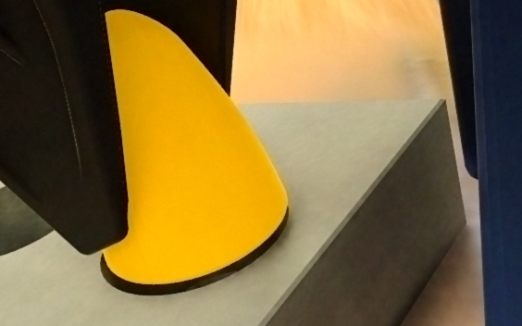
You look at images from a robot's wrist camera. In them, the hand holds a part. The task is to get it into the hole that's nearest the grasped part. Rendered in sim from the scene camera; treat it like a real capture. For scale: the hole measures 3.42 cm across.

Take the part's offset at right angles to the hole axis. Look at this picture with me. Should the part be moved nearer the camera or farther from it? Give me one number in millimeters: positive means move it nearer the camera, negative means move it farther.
-1.4 mm

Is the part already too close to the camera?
Yes

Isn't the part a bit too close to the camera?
Yes

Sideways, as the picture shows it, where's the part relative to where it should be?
Too far right

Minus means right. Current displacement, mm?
-0.9 mm

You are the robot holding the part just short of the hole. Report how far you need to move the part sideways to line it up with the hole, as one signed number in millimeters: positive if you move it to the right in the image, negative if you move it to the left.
-0.9 mm
